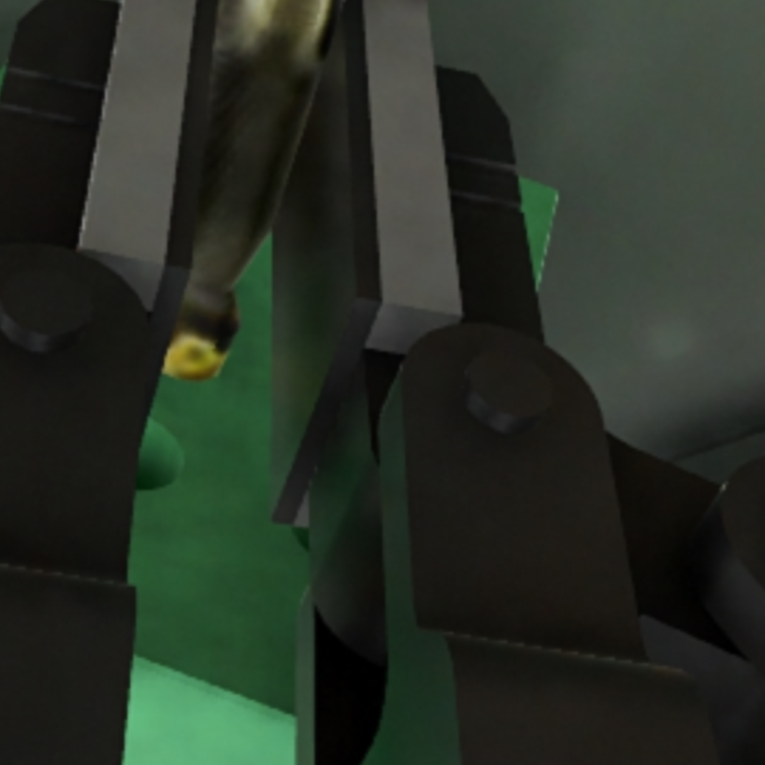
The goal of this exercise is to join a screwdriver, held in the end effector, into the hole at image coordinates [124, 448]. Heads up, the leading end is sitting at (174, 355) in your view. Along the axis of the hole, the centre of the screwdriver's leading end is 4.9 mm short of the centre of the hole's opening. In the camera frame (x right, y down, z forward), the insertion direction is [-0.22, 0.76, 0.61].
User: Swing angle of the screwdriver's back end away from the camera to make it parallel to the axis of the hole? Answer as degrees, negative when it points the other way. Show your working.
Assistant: Leading end at (174, 355)
30 mm back along its center line: (249, 92)
If it were straight, that would be at (249, 84)
The difference has a component of 7.3 px toward the camera
At about 7.19 px/mm, that's 7.3 / 7.19 = 1.0 mm
Its back end leans asin(1.0 / 30) = 2° that way, so its leading end points away from the camera
So: +2
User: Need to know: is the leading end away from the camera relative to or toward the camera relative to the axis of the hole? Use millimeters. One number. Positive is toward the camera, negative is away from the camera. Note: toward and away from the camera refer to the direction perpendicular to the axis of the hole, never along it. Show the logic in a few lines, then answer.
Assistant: Leading end at (174, 355), hole at (124, 448)
Gap along the axis ≈ 4.9 mm
Pushed straight in, it lands at (163, 392)
Its miss has a component of 63.6 px away from the camera
Scale that way ≈ 8.14 px/mm
Offset = 63.6 / 8.14 = 7.8 mm
So: -7.8
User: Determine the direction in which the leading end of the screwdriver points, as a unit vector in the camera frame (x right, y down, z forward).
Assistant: [-0.22, 0.74, 0.64]
